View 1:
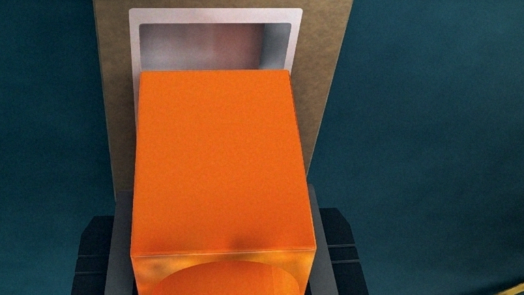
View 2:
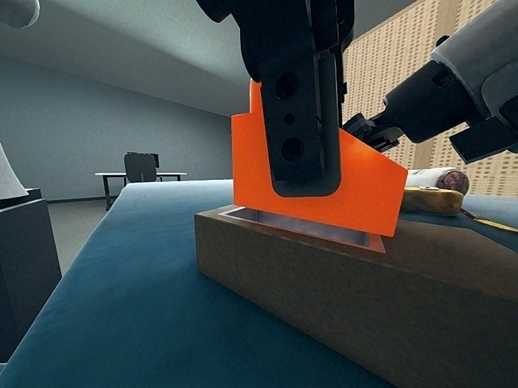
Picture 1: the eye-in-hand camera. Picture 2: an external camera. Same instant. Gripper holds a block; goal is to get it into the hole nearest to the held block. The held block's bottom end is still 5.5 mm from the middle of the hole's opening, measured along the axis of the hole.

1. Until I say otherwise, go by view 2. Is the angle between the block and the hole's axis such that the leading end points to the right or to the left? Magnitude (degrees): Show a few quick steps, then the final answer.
Leading end at (302, 207)
10 mm back along its center line: (304, 187)
If it were straight, that would be at (304, 187)
The difference has a component of 0.5 px to the right
At about 2.23 px/mm, that's 0.5 / 2.23 = 0.2 mm
Its tail end leans asin(0.2 / 10) = 1° that way, so its leading end points to the left
Final answer: Left, 1°
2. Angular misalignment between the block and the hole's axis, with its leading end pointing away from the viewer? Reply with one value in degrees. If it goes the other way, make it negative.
4
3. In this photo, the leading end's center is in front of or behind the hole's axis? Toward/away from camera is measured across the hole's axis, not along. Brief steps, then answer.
View 2: leading end at (302, 207), hole at (291, 217)
View 1: leading end at (214, 162), hole at (209, 130)
Let g be the gap along the axis, d the offset away from view 2's camera, and s the offset to the right in view 2
s ≈ 5.4 mm
In view 2 it looks 5.0 mm out along the axis: 0.96 g + 0.29 d - 0.01 s = 5.0
In view 1 it looks 0.2 mm across the axis (right is positive): 0.98 d + 0.19 s = 0.2
Solving: g = 5.5 mm, d = -0.8 mm
Final answer: In front
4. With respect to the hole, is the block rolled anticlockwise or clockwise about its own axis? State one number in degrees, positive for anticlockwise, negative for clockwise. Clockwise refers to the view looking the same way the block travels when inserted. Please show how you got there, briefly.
Across its leading end, its midline runs from (249, 198) to (384, 221)
Matched to the hole, that would run from (251, 198) to (384, 222)
So it's rolled about 3° anticlockwise
Final answer: 3
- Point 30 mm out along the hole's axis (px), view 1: (223, 238)
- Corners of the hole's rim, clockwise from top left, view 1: (138, 23), (292, 22), (259, 204), (147, 211)
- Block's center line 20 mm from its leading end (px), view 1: (218, 236)
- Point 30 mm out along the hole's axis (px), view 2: (293, 155)
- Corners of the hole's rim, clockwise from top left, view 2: (224, 214), (256, 204), (366, 220), (370, 247)
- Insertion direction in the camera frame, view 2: [-0.01, 0.99, 0.15]
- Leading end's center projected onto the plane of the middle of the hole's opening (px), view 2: (302, 218)
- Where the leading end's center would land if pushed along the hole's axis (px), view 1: (212, 145)
